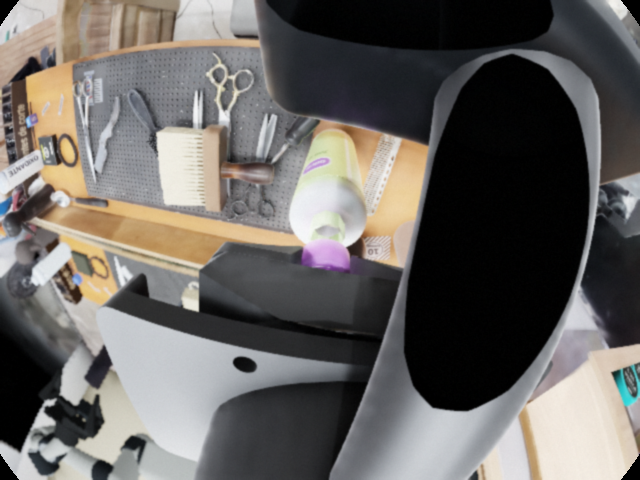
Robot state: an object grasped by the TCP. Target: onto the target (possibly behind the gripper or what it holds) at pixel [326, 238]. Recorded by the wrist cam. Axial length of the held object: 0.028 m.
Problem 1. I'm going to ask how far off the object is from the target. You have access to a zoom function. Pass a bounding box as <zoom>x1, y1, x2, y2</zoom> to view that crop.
<zoom>270, 220, 370, 320</zoom>
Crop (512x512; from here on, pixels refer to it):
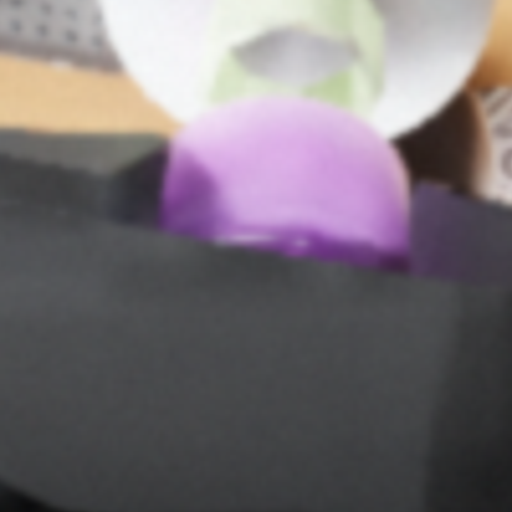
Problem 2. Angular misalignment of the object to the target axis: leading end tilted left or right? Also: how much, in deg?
Left, 1°
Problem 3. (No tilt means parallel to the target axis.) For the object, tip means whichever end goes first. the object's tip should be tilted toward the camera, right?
no
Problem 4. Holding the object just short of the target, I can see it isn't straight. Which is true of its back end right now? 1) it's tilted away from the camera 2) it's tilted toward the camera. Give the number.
1
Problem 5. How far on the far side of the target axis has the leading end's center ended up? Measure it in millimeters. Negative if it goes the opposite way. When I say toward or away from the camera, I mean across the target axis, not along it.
0.5
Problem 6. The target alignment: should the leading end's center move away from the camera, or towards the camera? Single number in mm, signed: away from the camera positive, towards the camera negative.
-0.5
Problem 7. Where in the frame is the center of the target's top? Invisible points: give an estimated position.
[289, 94]
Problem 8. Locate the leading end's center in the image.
[281, 183]
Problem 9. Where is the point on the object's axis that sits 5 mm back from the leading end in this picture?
[279, 217]
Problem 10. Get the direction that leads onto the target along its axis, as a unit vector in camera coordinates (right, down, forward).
[0.06, -0.59, 0.81]
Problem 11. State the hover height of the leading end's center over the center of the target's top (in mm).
15.9 mm
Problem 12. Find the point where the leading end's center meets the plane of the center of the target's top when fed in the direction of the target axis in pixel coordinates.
[288, 98]
